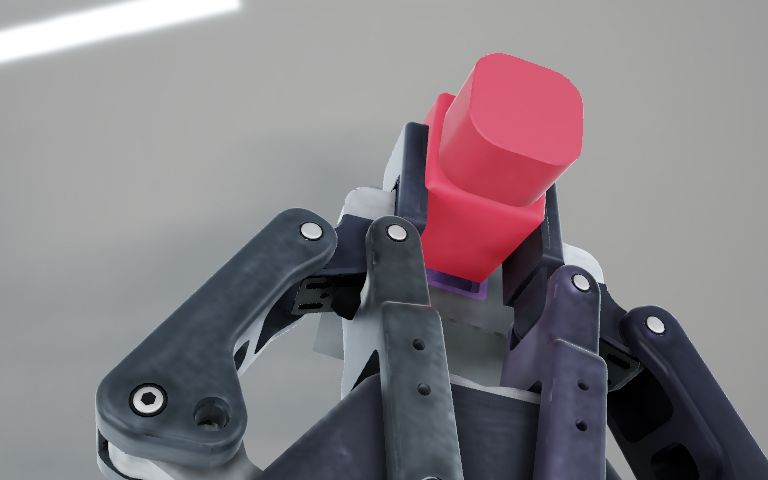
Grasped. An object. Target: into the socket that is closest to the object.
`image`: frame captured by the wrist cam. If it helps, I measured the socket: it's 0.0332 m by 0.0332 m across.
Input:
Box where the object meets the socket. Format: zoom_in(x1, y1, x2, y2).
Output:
zoom_in(240, 0, 690, 450)
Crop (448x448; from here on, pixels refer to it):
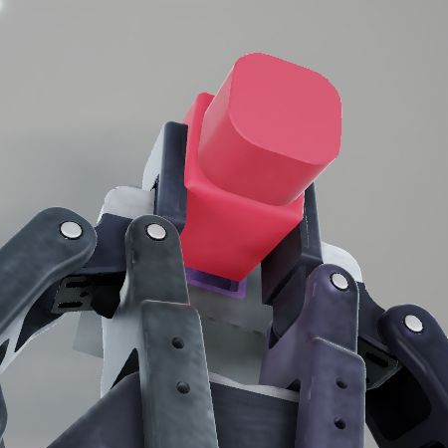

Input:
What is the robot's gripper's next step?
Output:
Tilt the object's back end 11° left and 24° farther from the camera, pivoting on its leading end. Roll it 8° clockwise, as seen from its back end. Move the object 1 mm closer to the camera. Then push it straight in.

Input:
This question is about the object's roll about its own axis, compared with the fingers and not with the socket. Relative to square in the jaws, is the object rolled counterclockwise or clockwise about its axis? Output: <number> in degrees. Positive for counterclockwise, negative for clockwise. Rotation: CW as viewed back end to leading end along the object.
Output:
-1

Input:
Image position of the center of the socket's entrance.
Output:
x=189, y=244

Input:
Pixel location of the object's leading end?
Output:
x=198, y=222

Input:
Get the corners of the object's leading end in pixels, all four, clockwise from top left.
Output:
x=156, y=164, x=250, y=194, x=242, y=283, x=139, y=253

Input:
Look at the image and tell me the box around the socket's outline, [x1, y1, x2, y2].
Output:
[126, 202, 244, 293]

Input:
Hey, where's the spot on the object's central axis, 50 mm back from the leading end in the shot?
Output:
x=273, y=125

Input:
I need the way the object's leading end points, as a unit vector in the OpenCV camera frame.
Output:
[-0.29, 0.44, 0.85]

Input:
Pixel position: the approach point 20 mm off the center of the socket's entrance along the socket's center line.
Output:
x=207, y=190

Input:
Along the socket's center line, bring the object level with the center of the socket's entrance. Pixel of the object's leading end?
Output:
x=191, y=244
